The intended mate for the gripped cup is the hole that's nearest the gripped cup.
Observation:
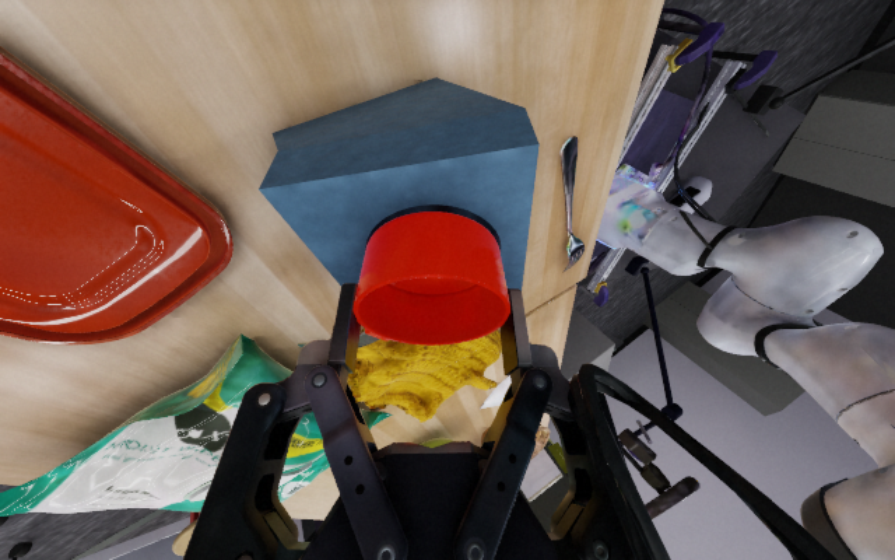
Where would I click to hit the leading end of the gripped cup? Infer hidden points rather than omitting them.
[433, 258]
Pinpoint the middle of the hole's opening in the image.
[434, 256]
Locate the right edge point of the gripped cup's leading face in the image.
[498, 258]
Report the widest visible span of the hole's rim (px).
135 px
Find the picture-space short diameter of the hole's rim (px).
86 px
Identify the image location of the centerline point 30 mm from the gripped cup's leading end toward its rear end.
[433, 307]
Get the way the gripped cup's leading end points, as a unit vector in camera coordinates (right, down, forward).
[-0.02, -0.84, 0.55]
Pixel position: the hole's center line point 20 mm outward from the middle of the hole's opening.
[434, 286]
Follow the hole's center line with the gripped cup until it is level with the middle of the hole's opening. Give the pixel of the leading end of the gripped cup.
[433, 252]
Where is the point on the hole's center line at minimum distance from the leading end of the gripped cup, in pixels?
[434, 262]
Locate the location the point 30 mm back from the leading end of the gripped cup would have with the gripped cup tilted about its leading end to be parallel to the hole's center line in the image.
[434, 307]
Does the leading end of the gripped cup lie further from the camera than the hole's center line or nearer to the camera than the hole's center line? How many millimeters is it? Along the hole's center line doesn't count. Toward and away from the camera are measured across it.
Nearer, 4 mm
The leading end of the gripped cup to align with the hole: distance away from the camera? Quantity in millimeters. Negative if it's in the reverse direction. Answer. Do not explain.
4
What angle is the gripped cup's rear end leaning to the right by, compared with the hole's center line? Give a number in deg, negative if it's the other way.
-1
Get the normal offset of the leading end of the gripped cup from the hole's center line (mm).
4 mm
